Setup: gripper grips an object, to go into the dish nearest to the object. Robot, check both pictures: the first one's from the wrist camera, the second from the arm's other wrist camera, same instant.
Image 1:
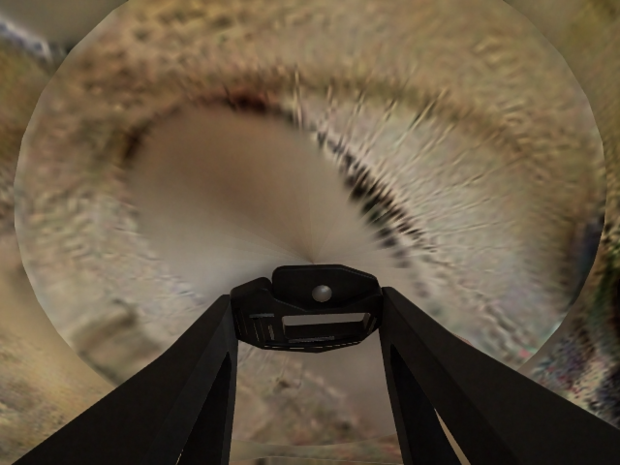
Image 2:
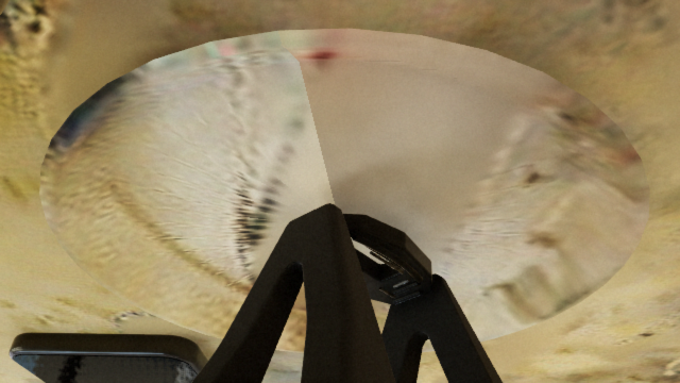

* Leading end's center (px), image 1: (307, 304)
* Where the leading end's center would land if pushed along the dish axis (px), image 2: (366, 246)
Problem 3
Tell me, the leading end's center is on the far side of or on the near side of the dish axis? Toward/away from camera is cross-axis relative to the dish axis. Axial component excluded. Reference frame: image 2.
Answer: Near side
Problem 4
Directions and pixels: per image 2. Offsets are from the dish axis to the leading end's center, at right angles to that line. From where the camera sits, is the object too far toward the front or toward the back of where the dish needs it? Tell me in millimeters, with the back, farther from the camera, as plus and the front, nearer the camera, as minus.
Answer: -4 mm
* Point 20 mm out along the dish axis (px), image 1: (315, 336)
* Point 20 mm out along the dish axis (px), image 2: (339, 325)
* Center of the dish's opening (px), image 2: (343, 252)
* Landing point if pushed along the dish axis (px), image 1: (307, 299)
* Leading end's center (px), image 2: (365, 252)
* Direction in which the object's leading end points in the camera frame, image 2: [0.05, -0.80, 0.59]
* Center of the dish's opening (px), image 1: (311, 280)
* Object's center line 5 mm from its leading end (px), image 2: (365, 270)
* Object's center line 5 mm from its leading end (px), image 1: (308, 317)
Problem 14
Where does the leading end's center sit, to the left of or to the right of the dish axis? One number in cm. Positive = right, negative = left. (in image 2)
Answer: 0.6
